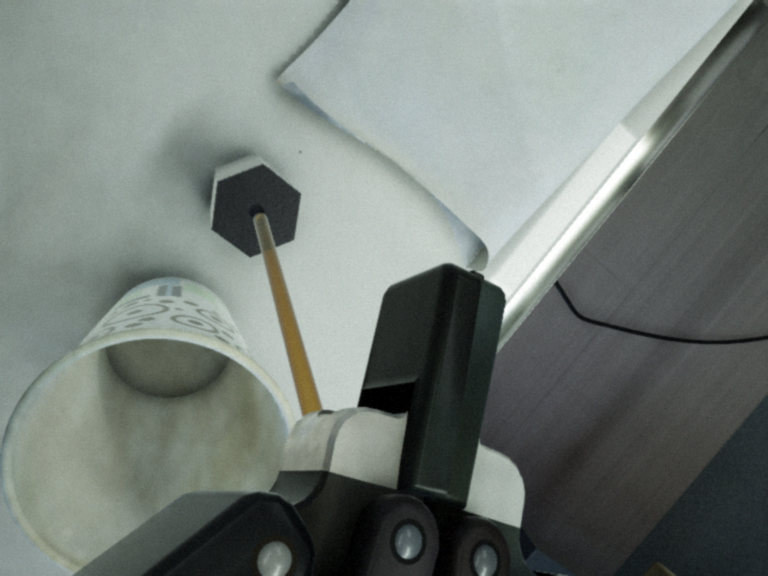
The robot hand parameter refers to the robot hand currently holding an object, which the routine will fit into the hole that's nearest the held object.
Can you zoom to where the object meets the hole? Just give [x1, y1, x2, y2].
[200, 150, 300, 250]
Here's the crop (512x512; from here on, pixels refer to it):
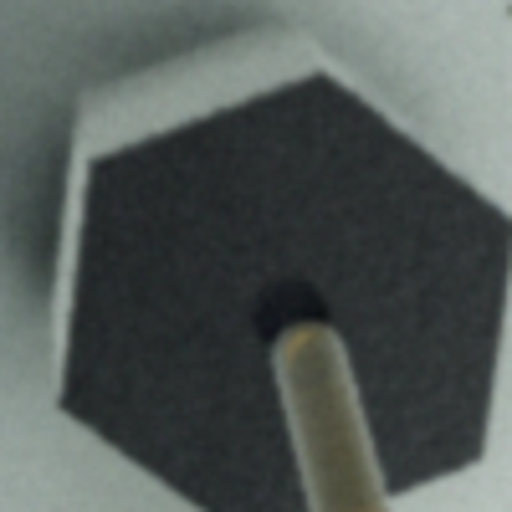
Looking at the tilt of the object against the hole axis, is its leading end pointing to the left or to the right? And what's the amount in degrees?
left, 1.0°
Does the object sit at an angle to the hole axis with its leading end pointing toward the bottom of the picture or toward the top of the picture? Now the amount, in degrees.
up, 11.8°
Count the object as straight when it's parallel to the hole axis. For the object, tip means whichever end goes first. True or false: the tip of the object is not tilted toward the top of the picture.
False
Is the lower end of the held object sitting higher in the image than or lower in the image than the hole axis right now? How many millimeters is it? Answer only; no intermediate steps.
higher, 2.6 mm
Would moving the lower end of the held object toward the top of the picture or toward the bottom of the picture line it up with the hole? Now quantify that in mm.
down, 2.6 mm
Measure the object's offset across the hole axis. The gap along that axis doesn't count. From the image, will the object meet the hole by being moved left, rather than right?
No
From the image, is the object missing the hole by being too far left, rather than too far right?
Yes
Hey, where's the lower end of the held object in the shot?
(307, 350)
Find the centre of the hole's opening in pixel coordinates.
(290, 315)
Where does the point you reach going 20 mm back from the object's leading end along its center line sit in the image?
(339, 467)
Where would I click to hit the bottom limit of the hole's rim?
(292, 353)
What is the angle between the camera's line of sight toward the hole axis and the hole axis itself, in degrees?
10.4°
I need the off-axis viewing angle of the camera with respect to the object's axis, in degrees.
22.6°
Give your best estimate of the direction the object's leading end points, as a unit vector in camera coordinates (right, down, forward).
[-0.26, -0.46, 0.85]
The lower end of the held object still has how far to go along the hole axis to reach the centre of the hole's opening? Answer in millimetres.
Hard to tell when looking along the axis: probably 24 to 53 mm. A side view would settle it.
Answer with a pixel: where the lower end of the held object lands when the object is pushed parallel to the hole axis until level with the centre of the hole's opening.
(278, 282)
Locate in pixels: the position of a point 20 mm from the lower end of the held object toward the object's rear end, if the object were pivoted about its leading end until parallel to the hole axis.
(331, 405)
